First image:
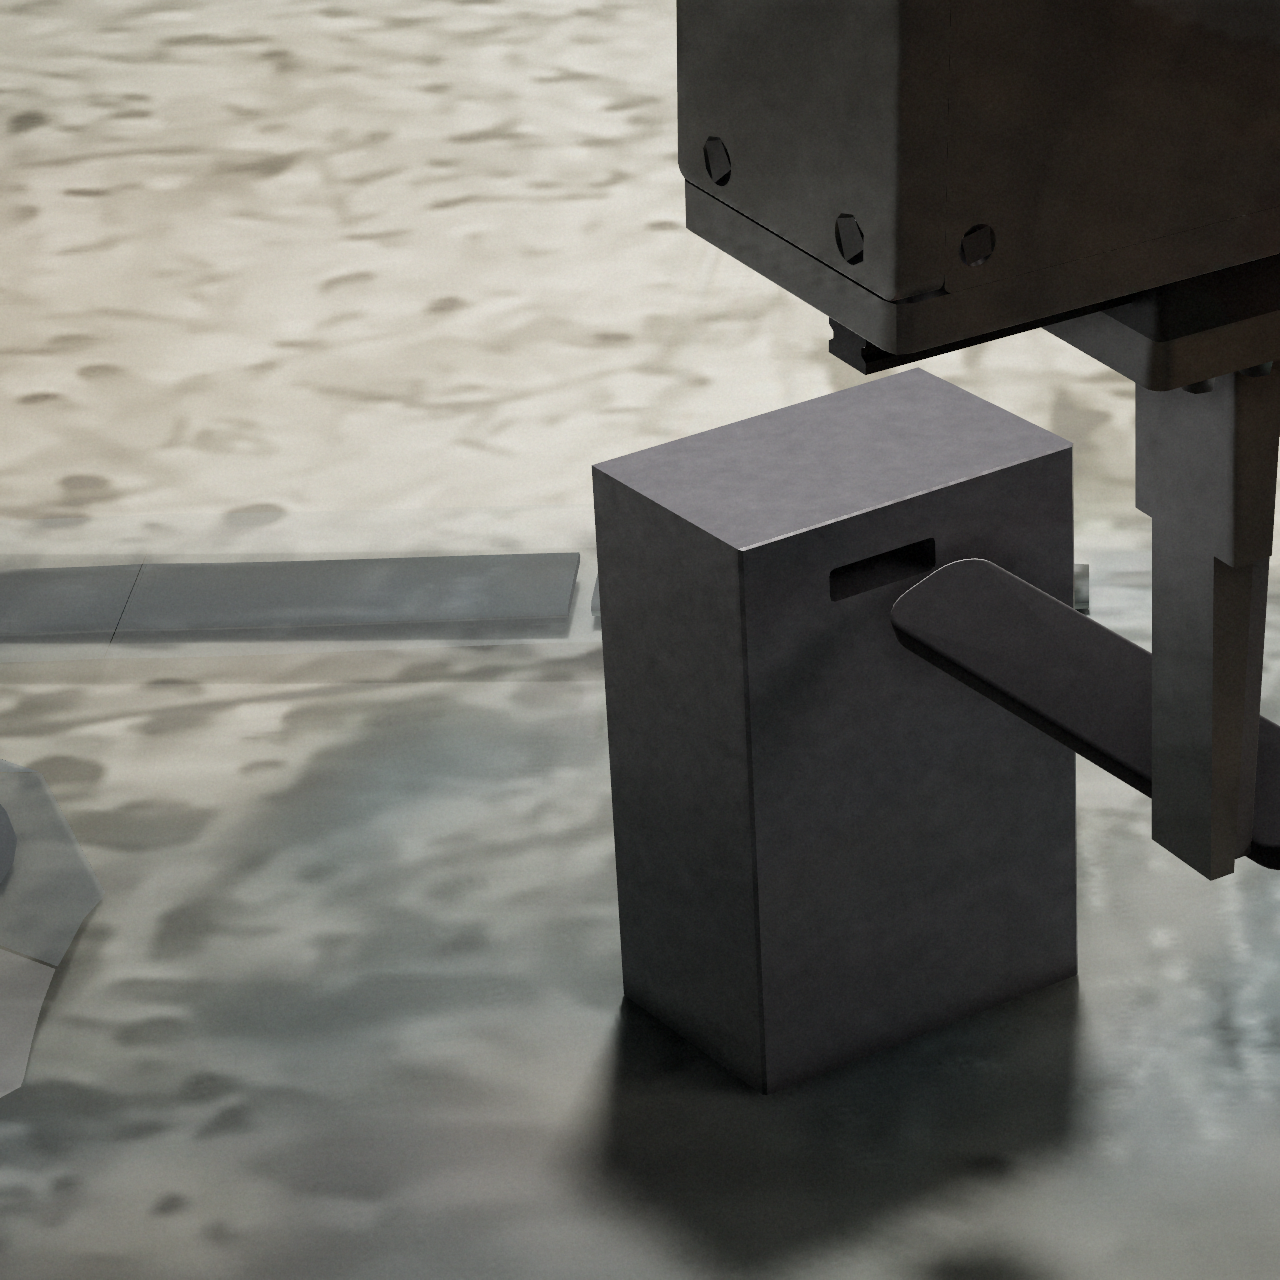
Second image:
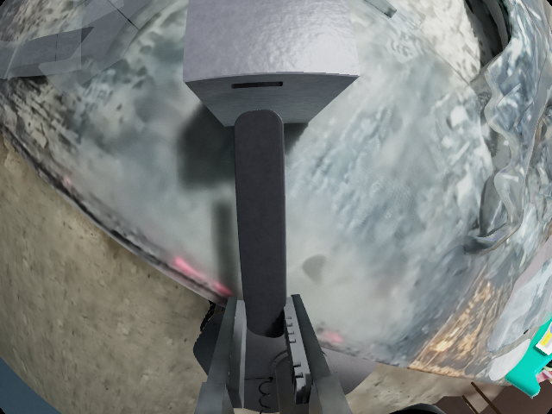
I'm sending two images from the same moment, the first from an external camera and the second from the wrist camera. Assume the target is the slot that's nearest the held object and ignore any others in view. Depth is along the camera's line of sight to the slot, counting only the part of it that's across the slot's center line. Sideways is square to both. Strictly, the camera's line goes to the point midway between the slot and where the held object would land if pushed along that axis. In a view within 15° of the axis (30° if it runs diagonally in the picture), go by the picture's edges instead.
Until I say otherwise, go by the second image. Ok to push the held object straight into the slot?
No. Twist the held object 19.1 degrees clockwise, as seen from its back end. Then guide it straight in.
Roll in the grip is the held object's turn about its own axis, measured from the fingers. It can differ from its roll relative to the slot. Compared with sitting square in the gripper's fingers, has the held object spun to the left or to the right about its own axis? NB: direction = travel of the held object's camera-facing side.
Left
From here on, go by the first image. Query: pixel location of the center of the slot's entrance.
[882, 569]
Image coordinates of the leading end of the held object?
[924, 590]
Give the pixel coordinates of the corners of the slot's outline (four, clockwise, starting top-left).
[829, 570], [935, 536], [935, 568], [830, 603]
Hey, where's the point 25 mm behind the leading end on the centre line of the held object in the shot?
[1031, 654]
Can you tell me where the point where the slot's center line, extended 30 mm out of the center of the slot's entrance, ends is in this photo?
[1013, 642]
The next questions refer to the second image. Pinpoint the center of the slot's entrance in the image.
[256, 84]
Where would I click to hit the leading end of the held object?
[258, 110]
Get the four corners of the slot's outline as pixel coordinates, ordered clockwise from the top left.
[230, 84], [283, 81], [282, 86], [231, 88]
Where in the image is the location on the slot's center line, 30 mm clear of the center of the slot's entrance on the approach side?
[260, 169]
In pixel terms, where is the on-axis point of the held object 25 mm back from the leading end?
[259, 183]
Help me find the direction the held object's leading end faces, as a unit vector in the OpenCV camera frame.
[-0.02, -0.99, -0.17]
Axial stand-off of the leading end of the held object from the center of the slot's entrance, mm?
9.7 mm
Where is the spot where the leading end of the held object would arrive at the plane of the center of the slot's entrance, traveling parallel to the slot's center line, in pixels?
[256, 84]
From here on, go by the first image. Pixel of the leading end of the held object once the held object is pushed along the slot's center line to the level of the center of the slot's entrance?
[882, 567]
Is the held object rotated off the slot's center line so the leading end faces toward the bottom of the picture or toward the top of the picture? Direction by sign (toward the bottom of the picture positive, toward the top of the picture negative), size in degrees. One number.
-1.1
